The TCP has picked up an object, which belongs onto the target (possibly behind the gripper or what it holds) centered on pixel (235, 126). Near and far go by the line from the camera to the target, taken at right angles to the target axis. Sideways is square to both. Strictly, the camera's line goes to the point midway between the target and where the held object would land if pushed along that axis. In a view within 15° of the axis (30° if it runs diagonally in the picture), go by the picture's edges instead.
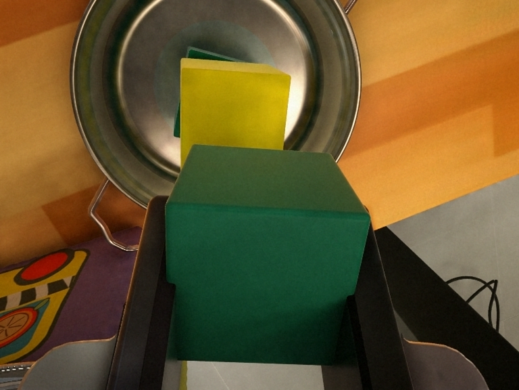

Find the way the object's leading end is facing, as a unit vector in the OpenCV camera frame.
[-0.03, -0.40, 0.91]
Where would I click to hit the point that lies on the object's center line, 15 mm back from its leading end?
[258, 246]
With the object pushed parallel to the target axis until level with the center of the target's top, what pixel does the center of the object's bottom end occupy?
[238, 168]
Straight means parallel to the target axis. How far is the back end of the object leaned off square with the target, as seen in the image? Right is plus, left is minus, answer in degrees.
-8°
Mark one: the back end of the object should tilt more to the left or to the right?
right
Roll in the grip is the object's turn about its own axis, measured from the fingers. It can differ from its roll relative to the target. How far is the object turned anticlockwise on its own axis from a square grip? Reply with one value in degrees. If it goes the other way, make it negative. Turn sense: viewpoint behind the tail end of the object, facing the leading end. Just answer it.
-1
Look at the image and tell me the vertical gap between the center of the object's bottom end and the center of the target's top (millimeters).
28
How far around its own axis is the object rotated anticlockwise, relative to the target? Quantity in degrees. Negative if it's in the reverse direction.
0
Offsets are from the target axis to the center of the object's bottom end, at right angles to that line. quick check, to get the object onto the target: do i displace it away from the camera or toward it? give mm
toward the camera, 11 mm
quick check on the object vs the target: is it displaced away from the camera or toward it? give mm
away from the camera, 11 mm
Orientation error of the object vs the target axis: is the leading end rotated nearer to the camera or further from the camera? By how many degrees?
4° further
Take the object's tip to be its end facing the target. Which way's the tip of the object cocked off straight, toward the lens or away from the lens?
Away
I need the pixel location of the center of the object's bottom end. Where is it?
[256, 210]
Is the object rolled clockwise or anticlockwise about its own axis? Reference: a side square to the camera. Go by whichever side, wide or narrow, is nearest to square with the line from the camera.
Clockwise
